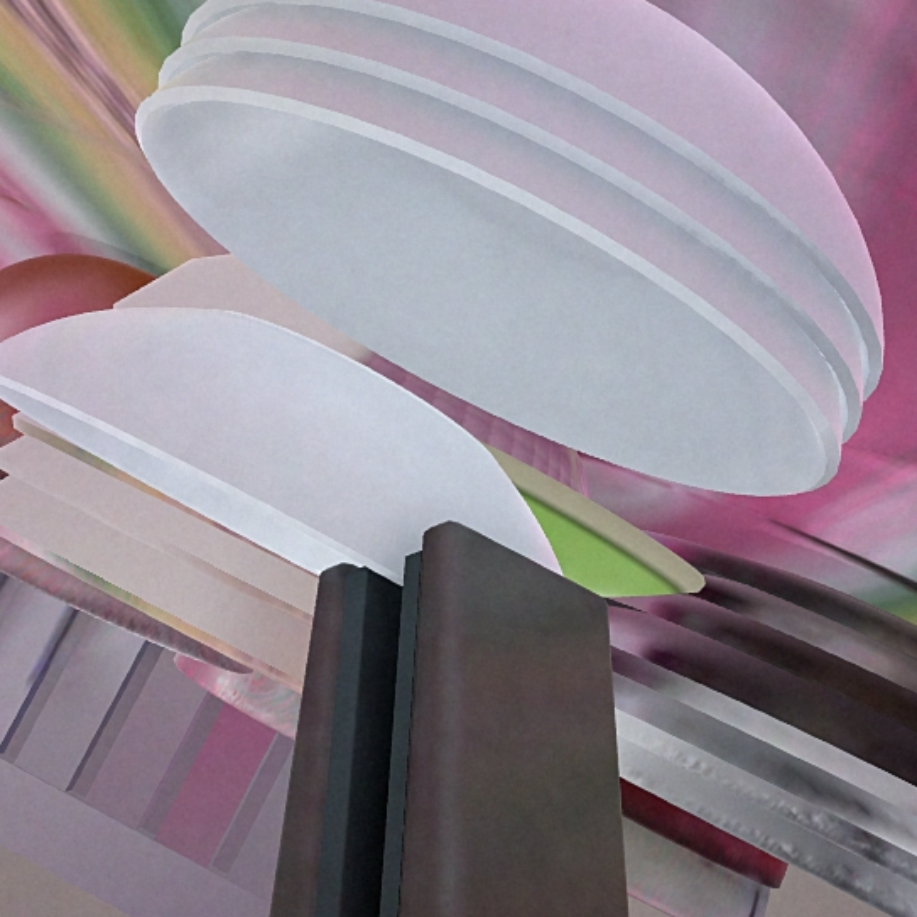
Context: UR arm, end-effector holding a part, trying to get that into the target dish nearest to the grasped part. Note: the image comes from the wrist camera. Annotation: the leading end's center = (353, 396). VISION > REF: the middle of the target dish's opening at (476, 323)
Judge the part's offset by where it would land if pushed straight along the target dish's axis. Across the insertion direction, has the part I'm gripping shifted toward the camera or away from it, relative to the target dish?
It has shifted away from the camera.

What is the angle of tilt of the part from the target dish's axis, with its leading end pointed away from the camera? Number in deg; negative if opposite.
1.1

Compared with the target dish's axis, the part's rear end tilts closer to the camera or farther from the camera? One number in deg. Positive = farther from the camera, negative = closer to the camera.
-1.1

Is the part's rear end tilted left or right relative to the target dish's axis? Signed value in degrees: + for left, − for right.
0.7
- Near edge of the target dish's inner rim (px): (548, 218)
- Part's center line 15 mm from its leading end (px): (294, 506)
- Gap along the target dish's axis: 0.0093 m
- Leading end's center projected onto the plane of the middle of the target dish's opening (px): (388, 329)
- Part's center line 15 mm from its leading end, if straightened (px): (296, 506)
